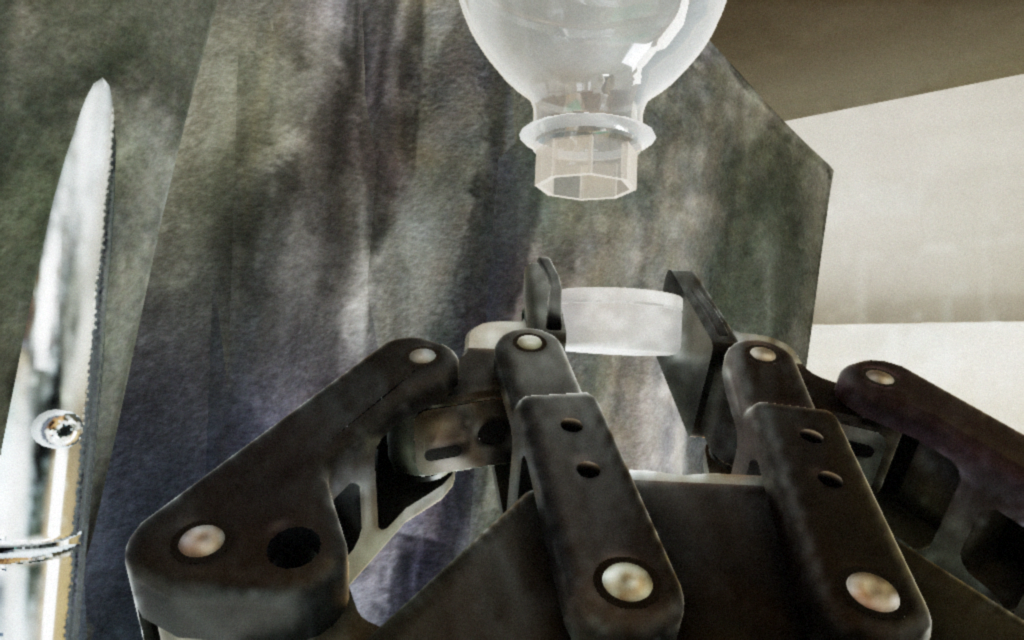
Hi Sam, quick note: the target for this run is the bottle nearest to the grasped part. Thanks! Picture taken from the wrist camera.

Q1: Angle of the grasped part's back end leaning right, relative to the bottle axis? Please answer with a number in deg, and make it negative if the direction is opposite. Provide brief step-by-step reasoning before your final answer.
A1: Leading end at [615, 296]
10 mm back along its center line: [613, 341]
If it were straight, that would be at [614, 341]
The difference has a component of 0.6 px left
At about 4.65 px/mm, that's 0.6 / 4.65 = 0.1 mm
Its back end leans asin(0.1 / 10) = 1° that way, so its leading end points right
So: -1
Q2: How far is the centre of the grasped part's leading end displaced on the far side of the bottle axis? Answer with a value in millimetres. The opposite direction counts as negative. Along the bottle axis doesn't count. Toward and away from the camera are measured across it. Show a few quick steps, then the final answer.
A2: Leading end at [615, 296], bottle at [585, 187]
Gap along the axis ≈ 25.7 mm
Pushed straight on, it lands at [619, 181]
Its miss has a component of 7.1 px towards the camera
Scale that way ≈ 1.24 px/mm
Offset = 7.1 / 1.24 = 5.7 mm
So: -5.7
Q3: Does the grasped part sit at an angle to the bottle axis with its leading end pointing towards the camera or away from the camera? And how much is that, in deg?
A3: 0°
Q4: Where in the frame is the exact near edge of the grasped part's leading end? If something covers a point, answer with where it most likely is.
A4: [617, 287]
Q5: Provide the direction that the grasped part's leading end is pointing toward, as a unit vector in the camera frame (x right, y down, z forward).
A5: [0.06, -0.99, 0.09]
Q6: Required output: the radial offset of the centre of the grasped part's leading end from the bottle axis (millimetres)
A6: 9.4 mm
